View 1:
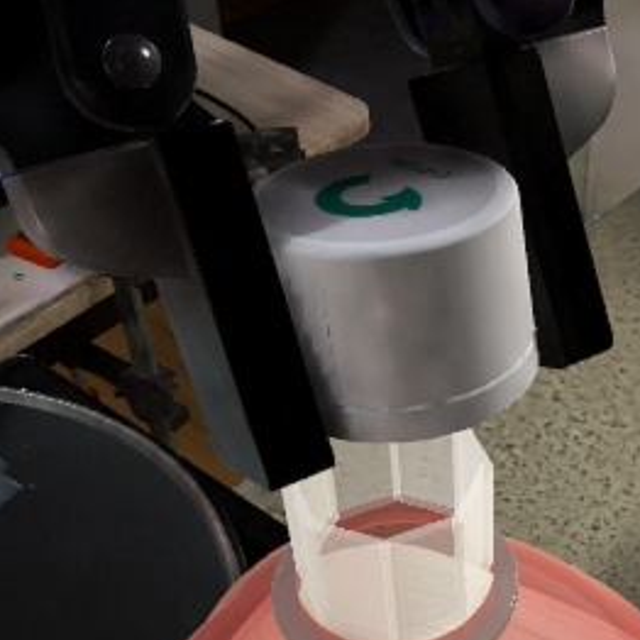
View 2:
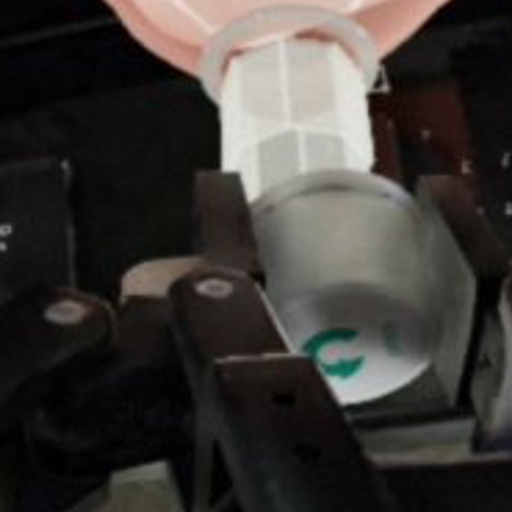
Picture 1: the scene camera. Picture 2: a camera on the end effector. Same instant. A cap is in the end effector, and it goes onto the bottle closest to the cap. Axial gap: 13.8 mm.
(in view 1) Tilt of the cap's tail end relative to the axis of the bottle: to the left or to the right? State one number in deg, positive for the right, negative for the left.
-4.8
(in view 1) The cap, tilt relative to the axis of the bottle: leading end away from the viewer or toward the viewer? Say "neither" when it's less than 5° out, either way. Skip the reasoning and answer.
toward
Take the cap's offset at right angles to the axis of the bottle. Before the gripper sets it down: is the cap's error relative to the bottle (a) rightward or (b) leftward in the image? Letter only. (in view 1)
a
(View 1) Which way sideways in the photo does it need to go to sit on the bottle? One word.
left
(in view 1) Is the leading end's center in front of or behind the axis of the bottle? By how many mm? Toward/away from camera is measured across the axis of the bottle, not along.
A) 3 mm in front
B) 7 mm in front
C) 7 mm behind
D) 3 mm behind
D
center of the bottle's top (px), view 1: (386, 467)
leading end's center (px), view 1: (406, 369)
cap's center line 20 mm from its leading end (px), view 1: (382, 216)
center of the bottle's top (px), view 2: (297, 171)
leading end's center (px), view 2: (328, 237)
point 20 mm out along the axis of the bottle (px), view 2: (305, 273)
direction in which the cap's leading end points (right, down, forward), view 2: [0.00, -0.70, 0.71]
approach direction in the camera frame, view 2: [0.01, -0.83, 0.55]
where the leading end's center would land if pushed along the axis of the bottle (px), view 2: (321, 167)
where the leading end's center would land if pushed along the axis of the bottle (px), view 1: (410, 449)
